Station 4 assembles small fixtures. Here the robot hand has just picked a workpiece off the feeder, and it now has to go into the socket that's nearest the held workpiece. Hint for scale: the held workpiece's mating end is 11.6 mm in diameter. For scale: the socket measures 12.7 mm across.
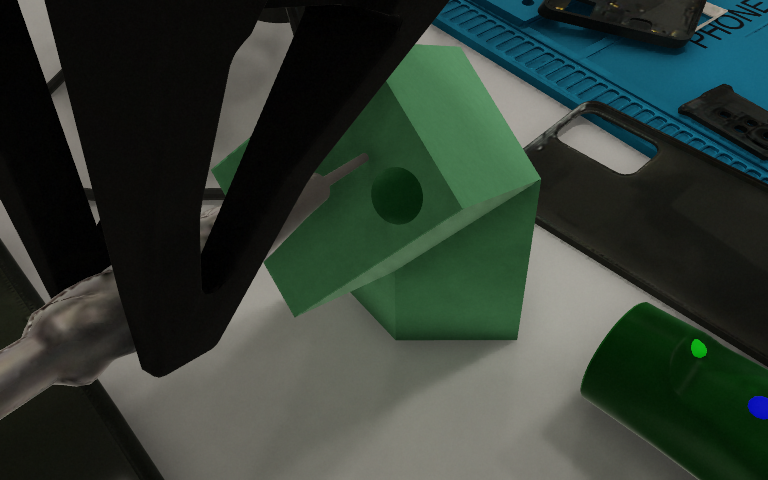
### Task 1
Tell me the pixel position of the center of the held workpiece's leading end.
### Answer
(365, 157)
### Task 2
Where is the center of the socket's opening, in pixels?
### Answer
(396, 195)
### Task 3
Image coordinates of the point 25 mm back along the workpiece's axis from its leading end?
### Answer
(296, 200)
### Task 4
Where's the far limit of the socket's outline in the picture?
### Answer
(371, 201)
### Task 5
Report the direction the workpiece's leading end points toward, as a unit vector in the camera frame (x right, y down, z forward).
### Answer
[0.53, -0.41, 0.74]
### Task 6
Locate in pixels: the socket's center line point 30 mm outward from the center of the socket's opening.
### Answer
(323, 217)
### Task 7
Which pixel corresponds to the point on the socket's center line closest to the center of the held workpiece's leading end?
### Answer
(394, 196)
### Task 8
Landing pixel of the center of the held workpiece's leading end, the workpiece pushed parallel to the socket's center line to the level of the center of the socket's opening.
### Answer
(367, 156)
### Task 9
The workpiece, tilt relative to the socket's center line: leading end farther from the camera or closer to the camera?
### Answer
Closer
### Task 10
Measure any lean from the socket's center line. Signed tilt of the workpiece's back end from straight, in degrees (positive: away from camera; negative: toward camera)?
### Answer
+8.8°
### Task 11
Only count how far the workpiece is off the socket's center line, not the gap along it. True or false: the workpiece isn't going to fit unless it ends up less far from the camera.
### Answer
True
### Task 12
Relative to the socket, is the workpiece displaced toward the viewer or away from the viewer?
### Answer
Away from the viewer
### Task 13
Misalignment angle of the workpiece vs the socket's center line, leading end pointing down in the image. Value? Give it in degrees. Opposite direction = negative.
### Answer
-12.8
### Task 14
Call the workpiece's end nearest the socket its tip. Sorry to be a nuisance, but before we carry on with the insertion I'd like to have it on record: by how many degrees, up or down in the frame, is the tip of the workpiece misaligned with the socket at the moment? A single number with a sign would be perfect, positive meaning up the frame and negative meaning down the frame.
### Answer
+12.8°
